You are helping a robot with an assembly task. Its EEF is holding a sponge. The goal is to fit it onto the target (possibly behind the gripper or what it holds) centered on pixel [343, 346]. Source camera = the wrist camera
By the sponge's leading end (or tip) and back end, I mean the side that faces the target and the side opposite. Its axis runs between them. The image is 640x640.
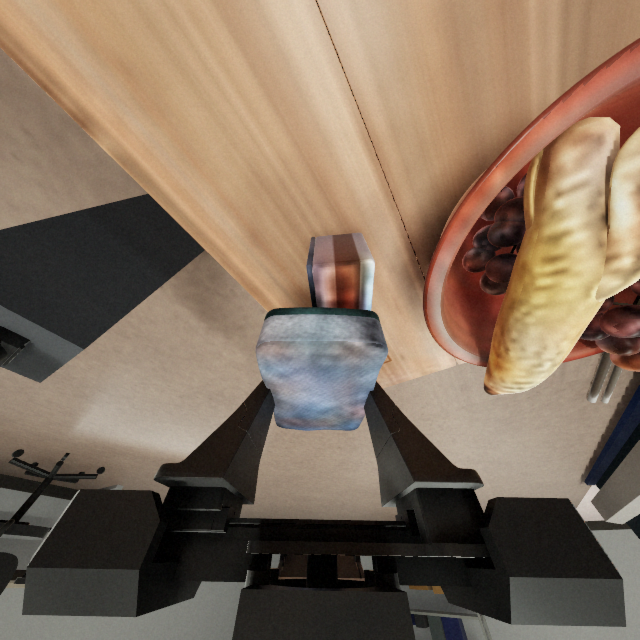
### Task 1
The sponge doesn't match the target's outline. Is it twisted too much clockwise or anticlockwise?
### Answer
clockwise
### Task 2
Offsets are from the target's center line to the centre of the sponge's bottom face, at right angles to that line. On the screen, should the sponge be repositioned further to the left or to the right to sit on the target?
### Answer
It should be repositioned further to the right.
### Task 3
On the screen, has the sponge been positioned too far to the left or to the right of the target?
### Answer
It has been positioned too far to the left.
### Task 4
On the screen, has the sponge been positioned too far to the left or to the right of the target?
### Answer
It has been positioned too far to the left.
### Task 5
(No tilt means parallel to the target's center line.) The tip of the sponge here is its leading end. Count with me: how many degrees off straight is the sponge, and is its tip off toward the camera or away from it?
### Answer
3 degrees, toward the camera.
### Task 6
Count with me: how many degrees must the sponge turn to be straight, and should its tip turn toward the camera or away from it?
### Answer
3 degrees, away from the camera.
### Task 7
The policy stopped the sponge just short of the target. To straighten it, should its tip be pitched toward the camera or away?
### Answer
Its tip should be pitched away from the camera.
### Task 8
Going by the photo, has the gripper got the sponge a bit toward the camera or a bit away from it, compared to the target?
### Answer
A bit away from the camera, 2.3 mm.
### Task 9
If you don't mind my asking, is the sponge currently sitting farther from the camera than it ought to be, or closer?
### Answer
farther
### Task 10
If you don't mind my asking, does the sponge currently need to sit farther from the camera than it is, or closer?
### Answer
closer
